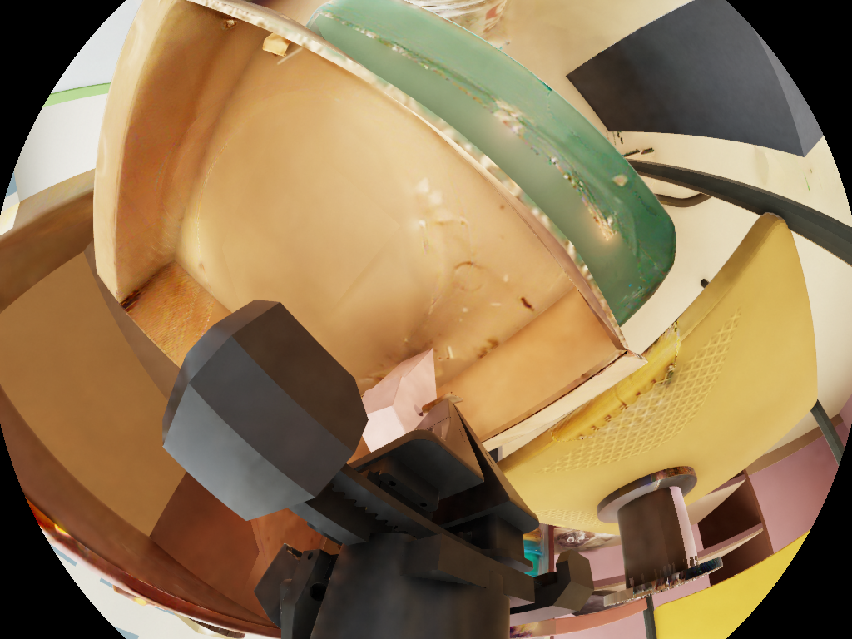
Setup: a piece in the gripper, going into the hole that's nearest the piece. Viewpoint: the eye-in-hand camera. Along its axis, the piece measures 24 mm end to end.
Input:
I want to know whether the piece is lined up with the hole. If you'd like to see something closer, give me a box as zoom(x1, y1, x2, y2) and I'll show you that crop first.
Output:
zoom(400, 370, 500, 470)
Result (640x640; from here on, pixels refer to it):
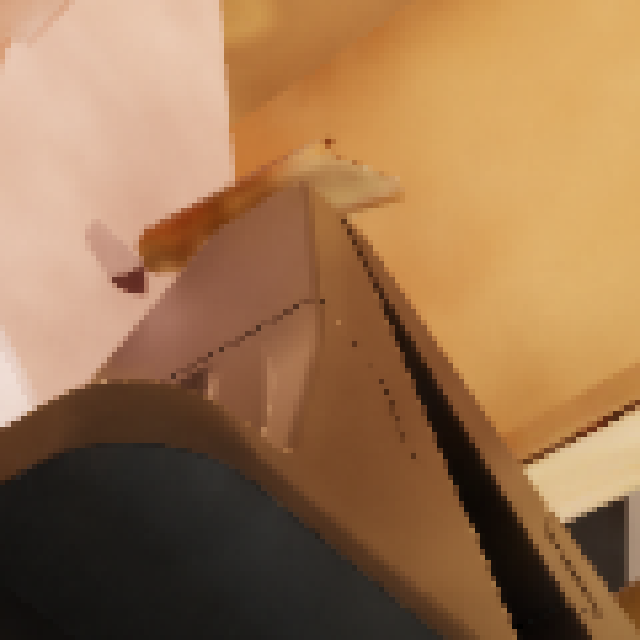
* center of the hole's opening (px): [116, 262]
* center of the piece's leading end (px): [142, 253]
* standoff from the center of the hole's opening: 1 mm
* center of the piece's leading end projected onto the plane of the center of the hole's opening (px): [132, 256]
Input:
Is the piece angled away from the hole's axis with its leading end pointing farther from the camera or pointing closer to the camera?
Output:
closer
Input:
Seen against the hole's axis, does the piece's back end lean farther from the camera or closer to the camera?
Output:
farther
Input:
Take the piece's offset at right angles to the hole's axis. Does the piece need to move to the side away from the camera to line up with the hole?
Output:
No
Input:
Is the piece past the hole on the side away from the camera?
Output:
Yes
